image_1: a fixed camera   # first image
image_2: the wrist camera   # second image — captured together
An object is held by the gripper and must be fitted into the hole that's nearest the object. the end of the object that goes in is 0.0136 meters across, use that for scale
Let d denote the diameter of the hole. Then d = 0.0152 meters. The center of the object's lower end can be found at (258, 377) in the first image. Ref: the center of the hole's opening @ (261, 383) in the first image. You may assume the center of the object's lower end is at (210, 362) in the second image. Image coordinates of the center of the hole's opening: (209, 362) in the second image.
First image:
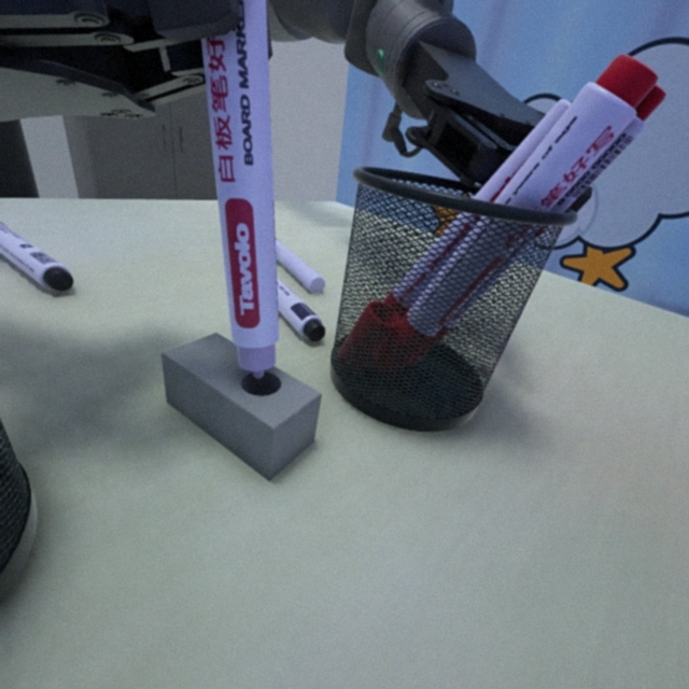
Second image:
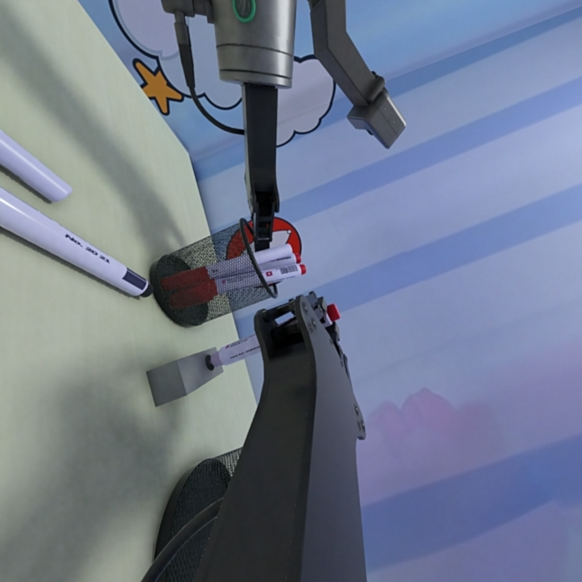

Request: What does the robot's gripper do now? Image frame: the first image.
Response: Tilt the object's back end 6 deg right and 7 deg to the near side, pivoting on its leading end. Move the object 1.1 mm right and 1.5 mm to the near side. Then guide it straight in.
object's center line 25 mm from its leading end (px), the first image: (254, 316)
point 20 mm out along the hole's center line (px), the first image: (263, 338)
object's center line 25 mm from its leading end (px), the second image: (232, 352)
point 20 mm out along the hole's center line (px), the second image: (229, 354)
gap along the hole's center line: 1.4 mm
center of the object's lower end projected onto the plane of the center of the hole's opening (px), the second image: (208, 362)
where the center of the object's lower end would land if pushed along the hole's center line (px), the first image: (258, 380)

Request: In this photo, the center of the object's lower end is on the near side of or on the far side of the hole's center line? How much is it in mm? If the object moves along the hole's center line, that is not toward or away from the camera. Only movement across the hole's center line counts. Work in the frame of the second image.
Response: 1.9 mm to the near side

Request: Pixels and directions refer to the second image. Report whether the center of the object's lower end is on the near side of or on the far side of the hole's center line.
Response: near side
